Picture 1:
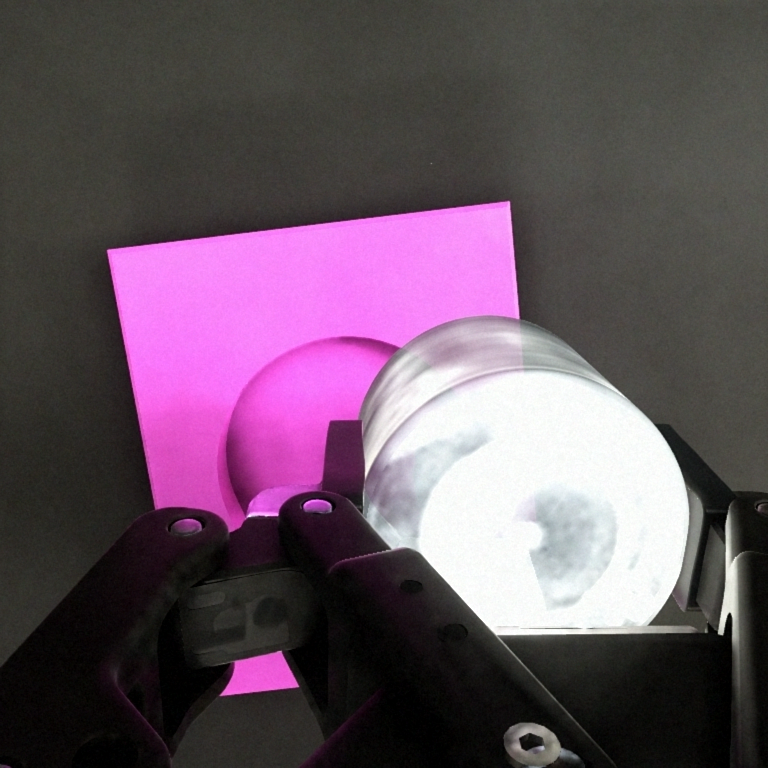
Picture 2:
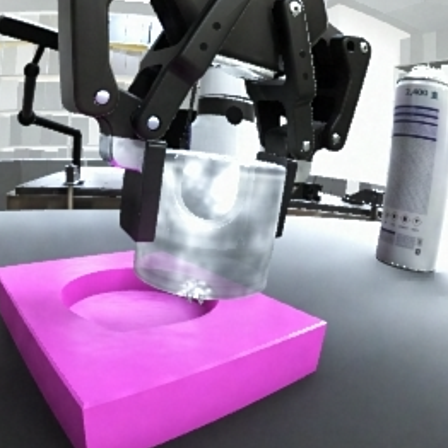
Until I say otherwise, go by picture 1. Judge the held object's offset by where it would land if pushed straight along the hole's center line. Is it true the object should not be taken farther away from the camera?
No

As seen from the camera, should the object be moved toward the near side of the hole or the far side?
far

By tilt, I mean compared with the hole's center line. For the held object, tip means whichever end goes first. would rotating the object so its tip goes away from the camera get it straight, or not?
yes

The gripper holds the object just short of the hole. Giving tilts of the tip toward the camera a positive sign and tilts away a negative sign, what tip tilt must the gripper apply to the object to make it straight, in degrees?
-4°

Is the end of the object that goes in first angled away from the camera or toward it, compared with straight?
toward

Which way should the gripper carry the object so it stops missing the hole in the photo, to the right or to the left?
It should carry it to the left.

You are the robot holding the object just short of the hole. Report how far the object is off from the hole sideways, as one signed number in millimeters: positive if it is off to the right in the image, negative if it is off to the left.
+32.0 mm
